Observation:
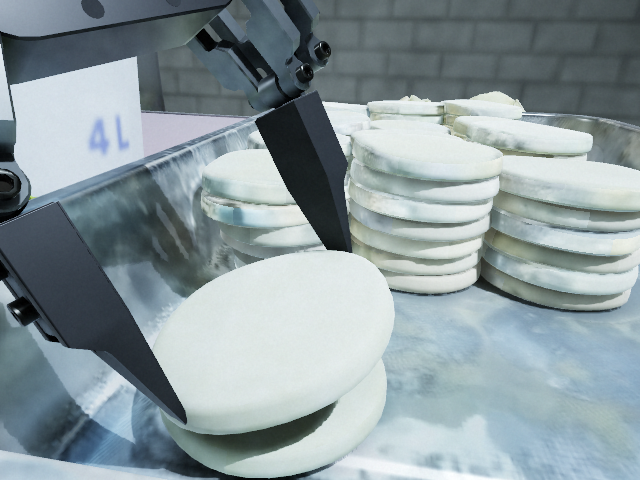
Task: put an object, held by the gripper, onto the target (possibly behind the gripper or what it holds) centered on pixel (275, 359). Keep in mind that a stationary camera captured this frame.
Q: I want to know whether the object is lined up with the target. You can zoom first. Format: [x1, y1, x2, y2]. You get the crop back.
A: [50, 90, 440, 480]
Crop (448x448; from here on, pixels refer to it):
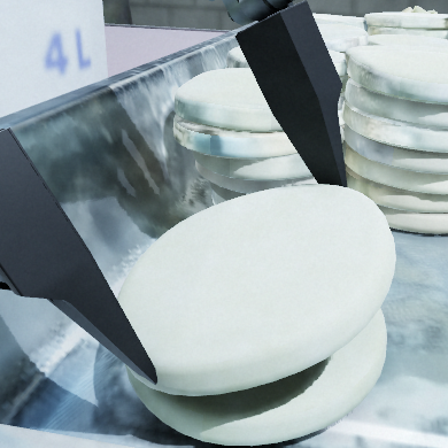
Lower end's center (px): [259, 279]
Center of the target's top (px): [259, 309]
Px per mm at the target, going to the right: 3.4
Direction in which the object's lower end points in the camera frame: [0.24, 0.87, 0.44]
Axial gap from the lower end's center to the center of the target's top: 14.8 mm
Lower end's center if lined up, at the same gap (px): [258, 267]
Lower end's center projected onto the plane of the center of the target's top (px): [260, 322]
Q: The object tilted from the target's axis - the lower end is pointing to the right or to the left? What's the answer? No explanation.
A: Right
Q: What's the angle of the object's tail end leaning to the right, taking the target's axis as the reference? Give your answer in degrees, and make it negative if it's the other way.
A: -16
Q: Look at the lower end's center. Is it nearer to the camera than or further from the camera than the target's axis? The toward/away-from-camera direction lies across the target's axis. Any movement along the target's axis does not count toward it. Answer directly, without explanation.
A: Nearer
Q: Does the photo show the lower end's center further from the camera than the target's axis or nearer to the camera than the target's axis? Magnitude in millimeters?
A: 5.4 mm nearer
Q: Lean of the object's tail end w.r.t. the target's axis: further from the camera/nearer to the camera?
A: Nearer
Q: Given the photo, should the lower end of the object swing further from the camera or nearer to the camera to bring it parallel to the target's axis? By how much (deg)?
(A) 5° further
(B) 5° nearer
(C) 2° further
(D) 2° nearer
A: D
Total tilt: 16°
